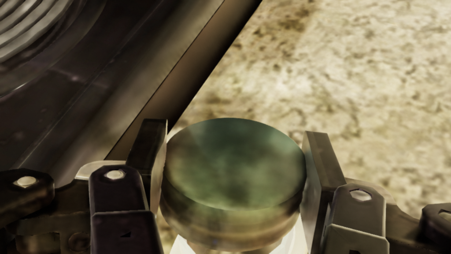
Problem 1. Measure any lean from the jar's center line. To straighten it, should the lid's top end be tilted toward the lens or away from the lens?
Toward the lens, 15 degrees.
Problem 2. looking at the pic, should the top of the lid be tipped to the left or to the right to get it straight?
left
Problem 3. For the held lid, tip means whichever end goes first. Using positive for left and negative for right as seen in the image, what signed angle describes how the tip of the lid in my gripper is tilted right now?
11°
